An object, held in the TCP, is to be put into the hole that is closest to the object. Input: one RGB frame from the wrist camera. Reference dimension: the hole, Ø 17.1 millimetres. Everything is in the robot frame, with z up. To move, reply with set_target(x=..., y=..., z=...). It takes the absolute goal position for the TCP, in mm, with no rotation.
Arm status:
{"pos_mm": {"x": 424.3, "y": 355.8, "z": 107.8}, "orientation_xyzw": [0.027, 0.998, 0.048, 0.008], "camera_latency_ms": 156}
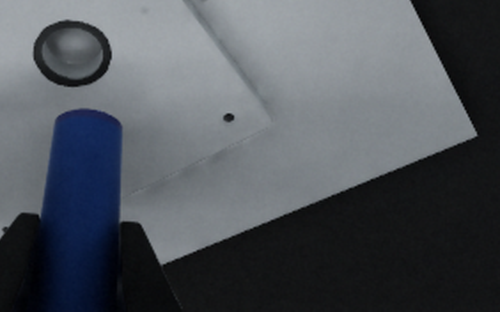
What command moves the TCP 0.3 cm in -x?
set_target(x=421.3, y=355.8, z=107.8)

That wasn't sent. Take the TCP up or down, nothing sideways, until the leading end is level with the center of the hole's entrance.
set_target(x=424.3, y=355.8, z=82.7)
